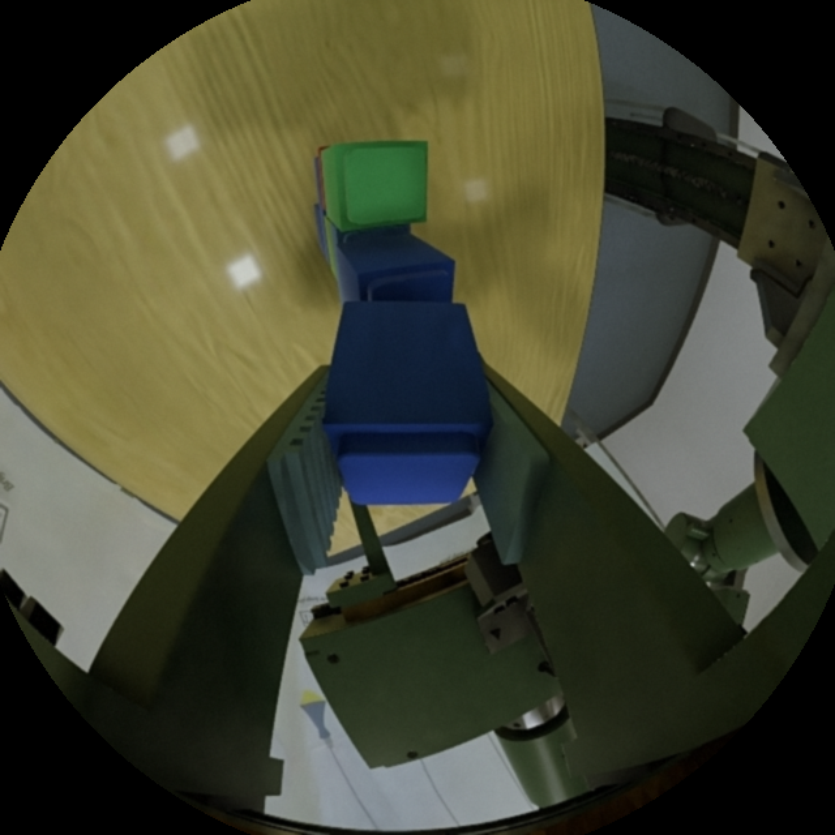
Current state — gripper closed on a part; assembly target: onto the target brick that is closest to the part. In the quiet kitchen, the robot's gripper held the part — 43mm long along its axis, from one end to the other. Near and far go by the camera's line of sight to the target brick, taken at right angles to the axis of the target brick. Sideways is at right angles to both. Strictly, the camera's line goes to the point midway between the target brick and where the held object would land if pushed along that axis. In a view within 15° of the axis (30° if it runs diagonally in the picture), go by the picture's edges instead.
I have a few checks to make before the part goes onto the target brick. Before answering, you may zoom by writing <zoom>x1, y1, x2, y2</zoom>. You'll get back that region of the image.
<zoom>230, 180, 610, 560</zoom>
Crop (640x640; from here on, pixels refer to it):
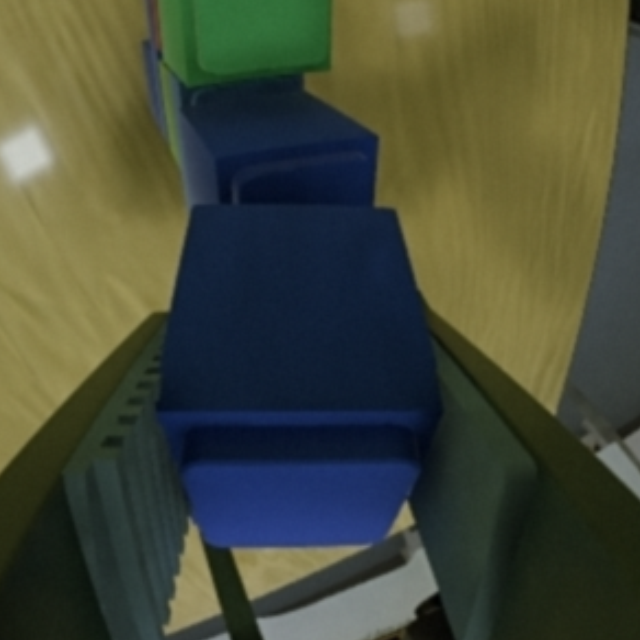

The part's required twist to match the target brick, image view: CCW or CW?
CCW

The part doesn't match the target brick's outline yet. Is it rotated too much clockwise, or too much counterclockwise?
It's rotated too much clockwise.

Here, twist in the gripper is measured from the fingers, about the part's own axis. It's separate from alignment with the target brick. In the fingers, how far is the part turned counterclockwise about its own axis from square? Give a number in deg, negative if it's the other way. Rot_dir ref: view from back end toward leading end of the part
-1

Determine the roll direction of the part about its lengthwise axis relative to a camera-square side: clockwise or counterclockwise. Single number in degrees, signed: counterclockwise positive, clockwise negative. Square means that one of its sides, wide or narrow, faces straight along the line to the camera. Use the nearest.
-3

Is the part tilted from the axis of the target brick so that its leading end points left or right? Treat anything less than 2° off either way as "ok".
Right

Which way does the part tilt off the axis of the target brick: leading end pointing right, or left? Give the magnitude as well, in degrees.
20° right
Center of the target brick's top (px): [310, 231]
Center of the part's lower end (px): [291, 279]
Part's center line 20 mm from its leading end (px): [293, 368]
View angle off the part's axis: 41°
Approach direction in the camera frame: [-0.38, -0.69, 0.62]
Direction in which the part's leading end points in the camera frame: [-0.05, -0.82, 0.58]
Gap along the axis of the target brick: 9.5 mm
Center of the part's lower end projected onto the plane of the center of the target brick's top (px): [274, 253]
